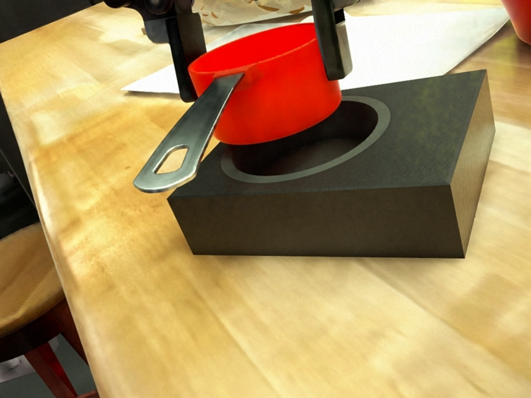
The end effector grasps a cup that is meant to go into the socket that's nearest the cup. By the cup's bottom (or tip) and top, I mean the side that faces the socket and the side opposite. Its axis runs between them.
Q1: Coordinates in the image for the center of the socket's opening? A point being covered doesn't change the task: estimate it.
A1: (303, 135)

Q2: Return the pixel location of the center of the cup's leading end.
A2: (277, 117)

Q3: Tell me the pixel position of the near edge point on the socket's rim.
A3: (314, 167)

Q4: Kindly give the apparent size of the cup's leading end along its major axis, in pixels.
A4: 132

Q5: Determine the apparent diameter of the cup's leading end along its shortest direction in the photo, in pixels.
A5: 42

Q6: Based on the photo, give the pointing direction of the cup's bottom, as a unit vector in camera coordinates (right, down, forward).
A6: [0.28, 0.86, 0.43]

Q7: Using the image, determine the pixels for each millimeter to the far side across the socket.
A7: 0.9

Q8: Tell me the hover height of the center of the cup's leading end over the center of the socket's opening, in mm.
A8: 5.9

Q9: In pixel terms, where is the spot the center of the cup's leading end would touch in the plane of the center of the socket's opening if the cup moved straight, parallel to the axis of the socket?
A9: (281, 128)

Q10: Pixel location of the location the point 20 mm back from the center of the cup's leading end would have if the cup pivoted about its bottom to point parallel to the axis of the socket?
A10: (263, 76)

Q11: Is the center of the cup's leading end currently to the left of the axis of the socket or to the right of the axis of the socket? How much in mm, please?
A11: 8.2 mm left

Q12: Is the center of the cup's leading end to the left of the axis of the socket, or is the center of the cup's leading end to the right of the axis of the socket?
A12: Left

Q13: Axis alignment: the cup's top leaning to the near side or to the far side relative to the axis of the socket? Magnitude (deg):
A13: 2.7° to the far side

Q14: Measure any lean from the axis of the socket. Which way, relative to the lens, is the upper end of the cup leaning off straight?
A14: Away from the lens

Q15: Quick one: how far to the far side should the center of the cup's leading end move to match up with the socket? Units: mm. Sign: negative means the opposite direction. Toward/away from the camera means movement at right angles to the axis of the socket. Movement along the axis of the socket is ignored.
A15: -15.3

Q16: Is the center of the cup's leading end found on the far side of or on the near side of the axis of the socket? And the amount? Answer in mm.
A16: 15.3 mm to the far side

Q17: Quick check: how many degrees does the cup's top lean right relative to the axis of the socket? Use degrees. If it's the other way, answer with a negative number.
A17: 2.4

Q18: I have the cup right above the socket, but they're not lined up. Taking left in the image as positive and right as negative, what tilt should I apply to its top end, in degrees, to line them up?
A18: 2.4°

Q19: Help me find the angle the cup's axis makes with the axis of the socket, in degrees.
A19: 3.6
